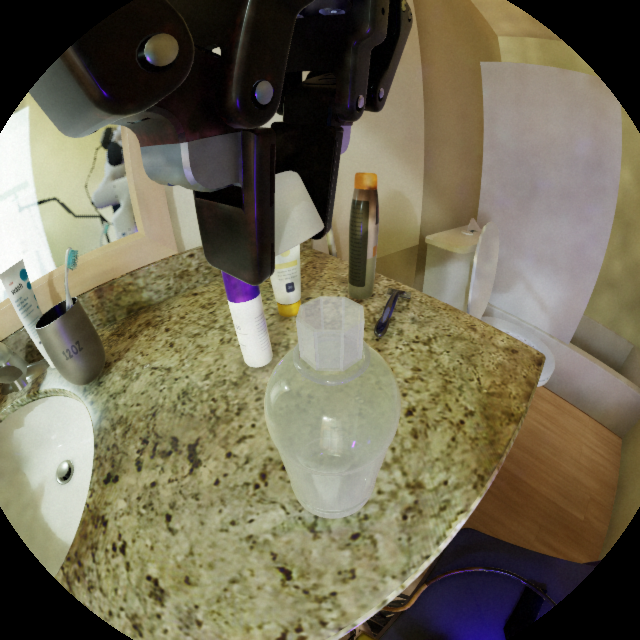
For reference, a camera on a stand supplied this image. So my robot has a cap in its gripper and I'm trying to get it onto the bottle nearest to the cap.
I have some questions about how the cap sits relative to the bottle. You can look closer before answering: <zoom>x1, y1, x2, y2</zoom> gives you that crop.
<zoom>140, 110, 390, 360</zoom>
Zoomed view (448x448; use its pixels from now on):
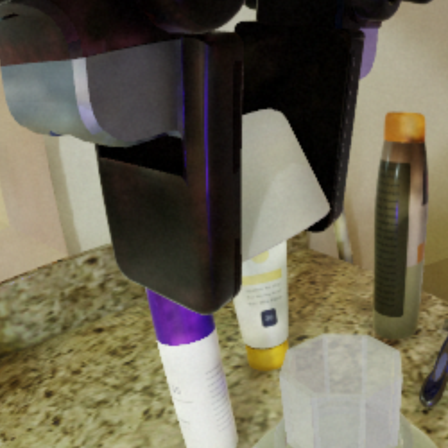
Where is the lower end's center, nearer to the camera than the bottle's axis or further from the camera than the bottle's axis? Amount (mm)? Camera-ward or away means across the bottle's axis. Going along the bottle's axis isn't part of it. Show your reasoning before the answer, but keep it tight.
Lower end at (254, 243), bottle at (341, 362)
Gap along the axis ≈ 21.2 mm
Pushed straight on, it lands at (267, 351)
Its miss has a component of 17.5 px further from the camera
Scale that way ≈ 2.86 px/mm
Offset = 17.5 / 2.86 = 6.1 mm
Answer: 6.1 mm further
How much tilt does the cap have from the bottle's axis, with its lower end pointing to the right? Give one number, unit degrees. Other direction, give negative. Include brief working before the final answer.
Lower end at (254, 243)
10 mm back along its center line: (227, 190)
If it were straight, that would be at (248, 185)
The difference has a component of 21.7 px to the left
At about 6.13 px/mm, that's 21.7 / 6.13 = 3.5 mm
Its top leans asin(3.5 / 10) = 20° that way, so its lower end points to the right
Answer: 20
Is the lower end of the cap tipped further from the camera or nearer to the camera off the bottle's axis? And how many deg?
7° nearer
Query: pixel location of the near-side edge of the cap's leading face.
(243, 262)
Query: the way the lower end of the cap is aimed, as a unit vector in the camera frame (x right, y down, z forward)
[0.40, 0.80, 0.44]
